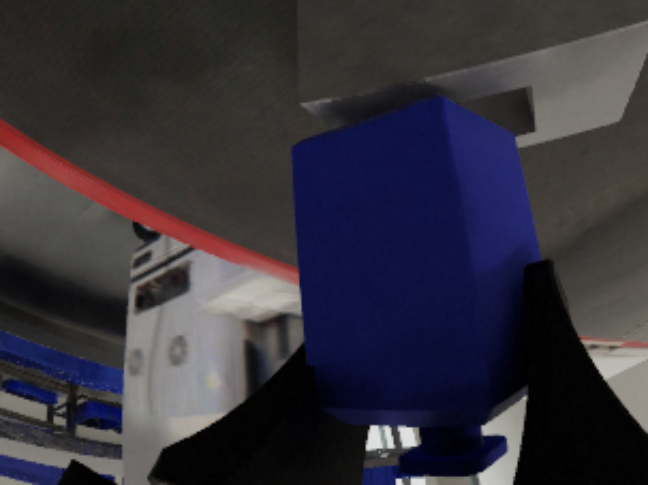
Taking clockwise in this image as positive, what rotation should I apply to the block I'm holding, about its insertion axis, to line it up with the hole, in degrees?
+18°
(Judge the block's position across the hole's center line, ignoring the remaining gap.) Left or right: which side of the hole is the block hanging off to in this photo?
left
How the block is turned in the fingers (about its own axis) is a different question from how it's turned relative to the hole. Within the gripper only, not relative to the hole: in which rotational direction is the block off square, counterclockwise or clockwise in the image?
Counterclockwise
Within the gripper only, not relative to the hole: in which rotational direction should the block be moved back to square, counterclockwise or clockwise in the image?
Clockwise
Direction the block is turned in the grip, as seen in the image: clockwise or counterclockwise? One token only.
counterclockwise
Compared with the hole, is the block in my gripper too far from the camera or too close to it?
It's too close to the camera.
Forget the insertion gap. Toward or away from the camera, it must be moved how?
Away from the camera
